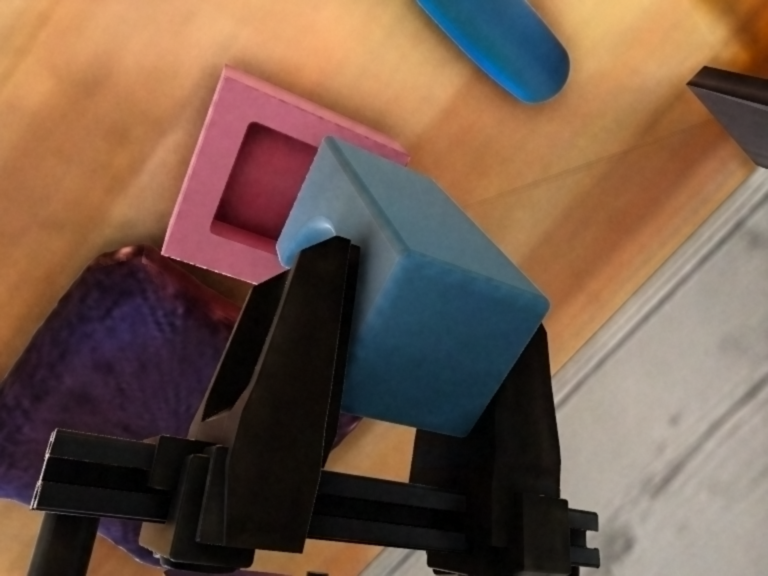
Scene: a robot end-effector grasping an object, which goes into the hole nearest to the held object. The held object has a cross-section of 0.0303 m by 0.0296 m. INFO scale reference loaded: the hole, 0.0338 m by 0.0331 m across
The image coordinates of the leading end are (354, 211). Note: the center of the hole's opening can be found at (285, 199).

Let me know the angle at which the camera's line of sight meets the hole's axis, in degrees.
18.1°

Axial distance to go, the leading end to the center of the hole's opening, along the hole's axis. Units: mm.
29 mm

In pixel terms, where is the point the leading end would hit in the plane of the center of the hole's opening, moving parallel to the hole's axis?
(336, 179)

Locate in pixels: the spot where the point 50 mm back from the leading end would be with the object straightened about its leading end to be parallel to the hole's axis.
(404, 307)

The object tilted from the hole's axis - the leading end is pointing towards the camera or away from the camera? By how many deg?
Towards, 5.0°

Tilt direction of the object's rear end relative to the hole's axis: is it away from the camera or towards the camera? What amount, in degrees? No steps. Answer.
Away, 5.0°

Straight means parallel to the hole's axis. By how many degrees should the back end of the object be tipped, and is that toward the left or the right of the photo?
1.8°, toward the left.

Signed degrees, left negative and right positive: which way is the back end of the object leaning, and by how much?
+1.8°

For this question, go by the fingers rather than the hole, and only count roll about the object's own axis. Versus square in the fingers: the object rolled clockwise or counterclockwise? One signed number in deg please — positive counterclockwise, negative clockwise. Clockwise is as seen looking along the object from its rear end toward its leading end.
-0.1
